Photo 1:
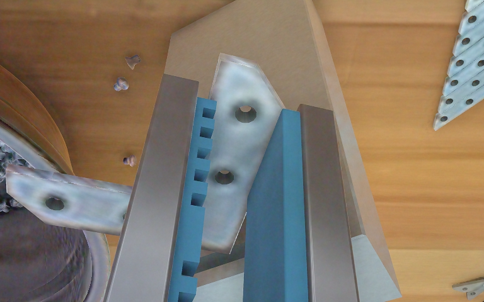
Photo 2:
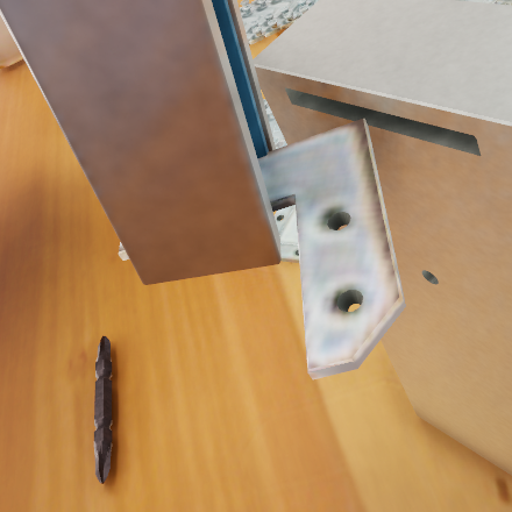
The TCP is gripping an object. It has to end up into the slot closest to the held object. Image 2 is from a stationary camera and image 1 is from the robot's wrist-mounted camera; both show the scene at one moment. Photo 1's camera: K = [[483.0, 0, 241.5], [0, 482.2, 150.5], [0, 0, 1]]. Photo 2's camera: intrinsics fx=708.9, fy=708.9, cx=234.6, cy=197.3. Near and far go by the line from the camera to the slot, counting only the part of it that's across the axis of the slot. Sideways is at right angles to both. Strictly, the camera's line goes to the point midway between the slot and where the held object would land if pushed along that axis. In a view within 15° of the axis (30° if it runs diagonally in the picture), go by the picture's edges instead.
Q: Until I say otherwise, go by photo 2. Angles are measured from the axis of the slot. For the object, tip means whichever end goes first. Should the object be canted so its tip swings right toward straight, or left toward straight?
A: Right
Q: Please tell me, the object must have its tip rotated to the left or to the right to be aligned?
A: To the right.
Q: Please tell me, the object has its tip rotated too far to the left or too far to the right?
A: Too far to the left.
